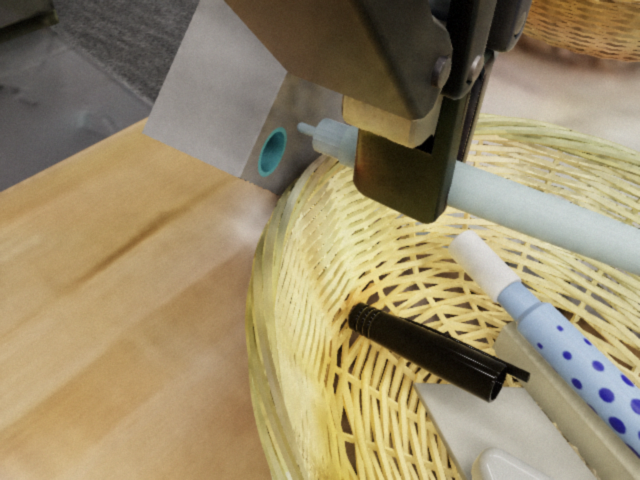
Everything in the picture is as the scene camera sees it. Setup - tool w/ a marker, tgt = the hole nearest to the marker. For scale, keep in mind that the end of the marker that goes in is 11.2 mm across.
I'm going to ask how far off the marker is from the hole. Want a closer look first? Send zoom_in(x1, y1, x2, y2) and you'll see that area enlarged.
zoom_in(230, 40, 390, 200)
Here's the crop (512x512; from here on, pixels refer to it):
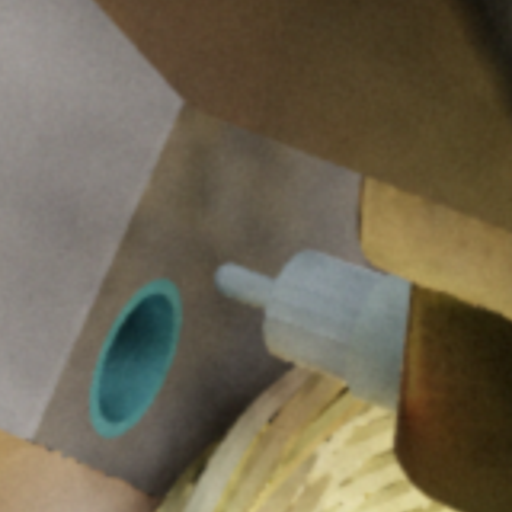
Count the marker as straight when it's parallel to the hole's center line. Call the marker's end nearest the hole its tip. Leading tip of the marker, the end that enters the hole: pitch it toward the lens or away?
Toward the lens
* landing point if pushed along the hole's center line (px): (173, 256)
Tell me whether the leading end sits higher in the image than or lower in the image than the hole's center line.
higher
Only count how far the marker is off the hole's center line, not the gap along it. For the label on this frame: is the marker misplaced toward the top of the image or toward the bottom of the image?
Top
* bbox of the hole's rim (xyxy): [98, 293, 173, 423]
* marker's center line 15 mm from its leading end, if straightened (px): (370, 338)
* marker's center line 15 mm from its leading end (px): (364, 329)
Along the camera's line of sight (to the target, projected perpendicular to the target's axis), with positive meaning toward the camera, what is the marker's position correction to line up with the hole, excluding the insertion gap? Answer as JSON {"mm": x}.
{"mm": -1.1}
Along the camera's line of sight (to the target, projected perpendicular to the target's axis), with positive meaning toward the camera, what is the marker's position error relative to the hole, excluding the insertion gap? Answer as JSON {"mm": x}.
{"mm": 1.1}
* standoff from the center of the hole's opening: 4.4 mm
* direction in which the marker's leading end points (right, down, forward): [-0.83, -0.38, 0.41]
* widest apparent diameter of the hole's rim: 139 px
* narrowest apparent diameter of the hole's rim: 58 px
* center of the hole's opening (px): (136, 359)
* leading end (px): (216, 274)
